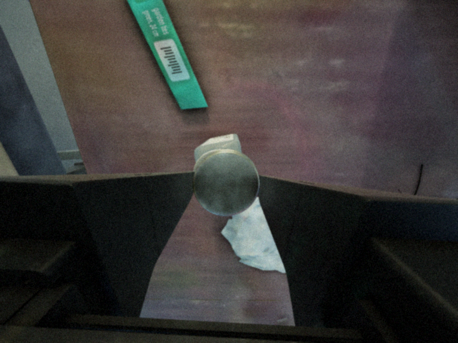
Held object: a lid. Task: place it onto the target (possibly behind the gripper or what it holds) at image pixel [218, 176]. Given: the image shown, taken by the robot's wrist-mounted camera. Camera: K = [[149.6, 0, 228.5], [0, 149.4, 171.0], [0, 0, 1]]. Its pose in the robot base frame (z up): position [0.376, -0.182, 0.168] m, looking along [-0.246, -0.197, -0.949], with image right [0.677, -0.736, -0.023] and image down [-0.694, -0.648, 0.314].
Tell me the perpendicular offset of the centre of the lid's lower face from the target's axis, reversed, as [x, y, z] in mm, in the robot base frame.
[-4.6, 4.9, 0.0]

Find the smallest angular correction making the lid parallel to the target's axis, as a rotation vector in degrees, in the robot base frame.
[5, -7, 0]

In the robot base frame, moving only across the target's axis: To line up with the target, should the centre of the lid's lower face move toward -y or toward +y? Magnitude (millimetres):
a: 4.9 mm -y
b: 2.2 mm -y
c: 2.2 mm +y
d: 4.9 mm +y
d

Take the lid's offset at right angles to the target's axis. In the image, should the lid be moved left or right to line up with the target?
Left

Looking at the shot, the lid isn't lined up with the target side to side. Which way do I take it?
Left

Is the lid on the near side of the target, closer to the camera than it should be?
Yes

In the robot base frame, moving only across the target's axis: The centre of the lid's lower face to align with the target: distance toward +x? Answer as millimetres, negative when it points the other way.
-4.6

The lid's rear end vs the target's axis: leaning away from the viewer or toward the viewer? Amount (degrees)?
9° toward

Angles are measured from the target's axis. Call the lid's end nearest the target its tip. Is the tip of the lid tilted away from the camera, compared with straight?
Yes
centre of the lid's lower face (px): (226, 181)
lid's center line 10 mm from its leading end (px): (226, 184)
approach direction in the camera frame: [0.02, -0.31, 0.95]
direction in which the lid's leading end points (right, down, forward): [0.00, -0.17, 0.99]
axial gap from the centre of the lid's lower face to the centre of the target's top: 9.2 mm
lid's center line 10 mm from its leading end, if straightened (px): (225, 187)
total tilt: 9°
